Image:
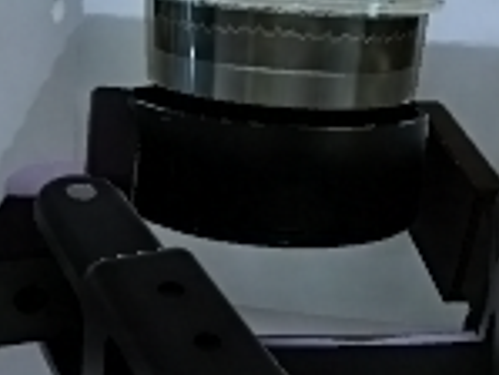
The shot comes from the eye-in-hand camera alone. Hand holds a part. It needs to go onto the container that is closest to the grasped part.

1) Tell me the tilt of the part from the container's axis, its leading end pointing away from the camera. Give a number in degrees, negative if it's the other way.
1

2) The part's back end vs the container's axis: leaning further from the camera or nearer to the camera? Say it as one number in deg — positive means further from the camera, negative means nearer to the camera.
-1

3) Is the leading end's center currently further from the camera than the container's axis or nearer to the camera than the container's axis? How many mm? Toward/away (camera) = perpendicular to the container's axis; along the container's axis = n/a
Unclear from this view: probably between 6.0 mm nearer and 11.0 mm further. I'd look again from closer, or from another side.

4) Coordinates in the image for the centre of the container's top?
(280, 84)

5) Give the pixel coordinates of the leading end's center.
(277, 101)

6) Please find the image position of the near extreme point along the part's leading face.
(274, 126)

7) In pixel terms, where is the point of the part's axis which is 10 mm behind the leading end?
(272, 155)

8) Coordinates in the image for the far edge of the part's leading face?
(278, 83)

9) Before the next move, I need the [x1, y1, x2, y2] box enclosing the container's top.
[145, 64, 416, 109]

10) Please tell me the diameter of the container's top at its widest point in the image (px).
271

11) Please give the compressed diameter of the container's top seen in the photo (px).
41

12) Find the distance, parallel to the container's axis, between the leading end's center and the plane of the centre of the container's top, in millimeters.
3.1 mm

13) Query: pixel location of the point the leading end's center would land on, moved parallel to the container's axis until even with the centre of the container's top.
(278, 84)

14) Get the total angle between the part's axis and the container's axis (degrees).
1
